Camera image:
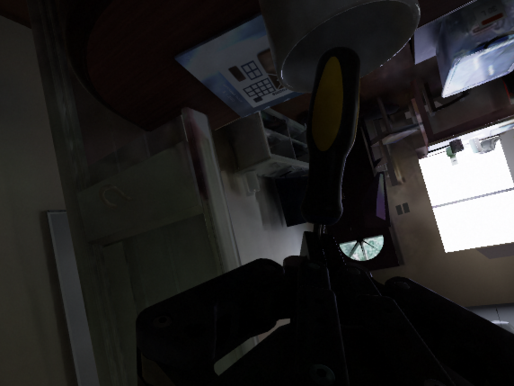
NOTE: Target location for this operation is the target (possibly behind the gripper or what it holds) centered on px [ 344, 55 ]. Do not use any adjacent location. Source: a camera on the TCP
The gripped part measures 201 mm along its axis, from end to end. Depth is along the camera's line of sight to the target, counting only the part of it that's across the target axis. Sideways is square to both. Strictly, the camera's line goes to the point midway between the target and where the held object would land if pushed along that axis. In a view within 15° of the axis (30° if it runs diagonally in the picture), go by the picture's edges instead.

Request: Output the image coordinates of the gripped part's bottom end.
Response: [339, 53]
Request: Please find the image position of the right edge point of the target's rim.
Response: [414, 22]
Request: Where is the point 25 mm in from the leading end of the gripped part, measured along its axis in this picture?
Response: [334, 96]
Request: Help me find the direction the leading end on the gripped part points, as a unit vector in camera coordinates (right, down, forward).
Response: [0.12, -0.99, 0.02]
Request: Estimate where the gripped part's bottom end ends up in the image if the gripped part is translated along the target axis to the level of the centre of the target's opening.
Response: [338, 49]
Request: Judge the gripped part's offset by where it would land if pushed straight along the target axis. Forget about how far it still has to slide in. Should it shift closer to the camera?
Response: No
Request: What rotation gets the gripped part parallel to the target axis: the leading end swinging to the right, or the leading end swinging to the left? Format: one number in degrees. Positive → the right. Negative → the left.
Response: -20
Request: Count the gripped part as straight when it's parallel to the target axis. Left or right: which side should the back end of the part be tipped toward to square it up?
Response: Right
